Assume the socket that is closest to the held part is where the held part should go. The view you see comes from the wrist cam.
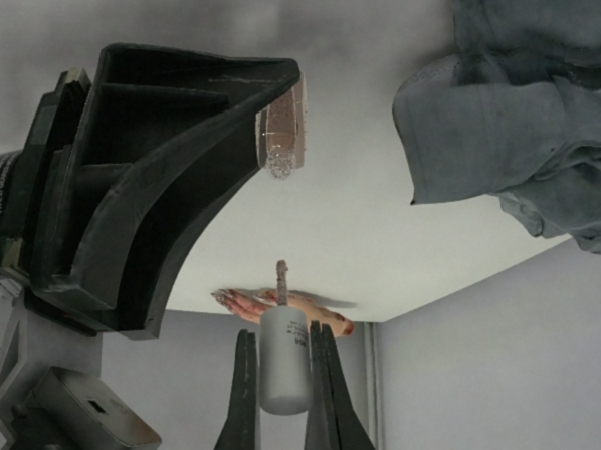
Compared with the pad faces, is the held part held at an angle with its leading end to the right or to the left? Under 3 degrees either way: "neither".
neither

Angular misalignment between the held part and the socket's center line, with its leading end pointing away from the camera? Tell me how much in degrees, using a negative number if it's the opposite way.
24

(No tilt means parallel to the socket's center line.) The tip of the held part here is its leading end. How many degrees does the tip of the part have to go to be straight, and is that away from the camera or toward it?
24°, toward the camera

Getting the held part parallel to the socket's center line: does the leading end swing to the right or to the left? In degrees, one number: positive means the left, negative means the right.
-1

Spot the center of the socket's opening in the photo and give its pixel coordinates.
(280, 174)

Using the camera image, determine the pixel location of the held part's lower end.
(281, 261)

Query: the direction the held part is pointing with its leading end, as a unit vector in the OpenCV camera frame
[-0.05, -0.70, 0.71]

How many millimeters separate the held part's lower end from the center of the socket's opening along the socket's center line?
35.2 mm

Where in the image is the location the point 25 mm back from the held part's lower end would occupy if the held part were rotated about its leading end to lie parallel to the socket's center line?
(282, 331)

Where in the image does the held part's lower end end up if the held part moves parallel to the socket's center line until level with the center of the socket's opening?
(280, 176)
